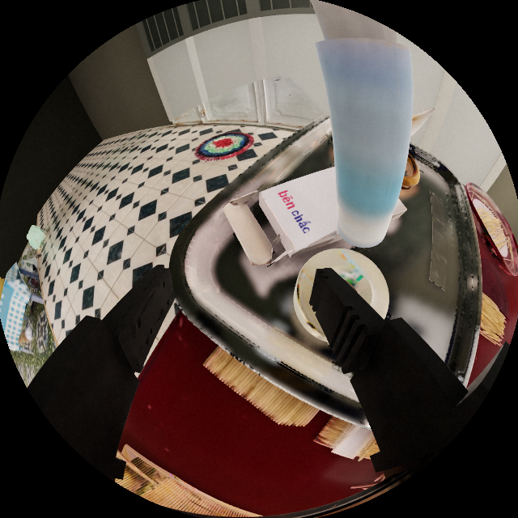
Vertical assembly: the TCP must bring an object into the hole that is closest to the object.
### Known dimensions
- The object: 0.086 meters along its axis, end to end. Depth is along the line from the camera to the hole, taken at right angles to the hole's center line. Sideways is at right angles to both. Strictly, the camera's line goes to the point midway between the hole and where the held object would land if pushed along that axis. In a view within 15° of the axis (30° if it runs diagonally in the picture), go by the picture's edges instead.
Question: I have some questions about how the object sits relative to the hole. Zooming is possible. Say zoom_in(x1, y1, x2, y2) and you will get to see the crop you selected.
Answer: zoom_in(190, 40, 500, 350)
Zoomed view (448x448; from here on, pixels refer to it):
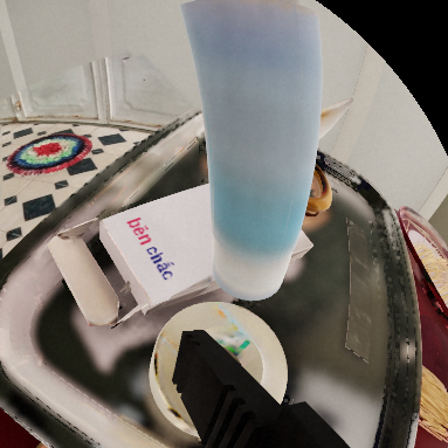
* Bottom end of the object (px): (248, 269)
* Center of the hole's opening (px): (226, 364)
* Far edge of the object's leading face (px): (263, 247)
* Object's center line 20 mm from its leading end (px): (256, 211)
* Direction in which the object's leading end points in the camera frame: [0.31, 0.51, 0.80]
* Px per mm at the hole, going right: 3.0
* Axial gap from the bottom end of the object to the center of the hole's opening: 25.2 mm
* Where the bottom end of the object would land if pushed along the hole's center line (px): (222, 312)

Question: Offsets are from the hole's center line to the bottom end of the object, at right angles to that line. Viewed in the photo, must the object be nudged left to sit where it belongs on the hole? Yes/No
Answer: No

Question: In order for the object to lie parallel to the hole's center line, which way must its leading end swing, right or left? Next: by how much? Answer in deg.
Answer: 12° left

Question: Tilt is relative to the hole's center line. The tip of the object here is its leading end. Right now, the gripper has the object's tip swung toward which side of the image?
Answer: Right

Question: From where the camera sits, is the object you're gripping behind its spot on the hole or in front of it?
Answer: Behind

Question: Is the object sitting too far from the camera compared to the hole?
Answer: Yes
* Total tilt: 13°
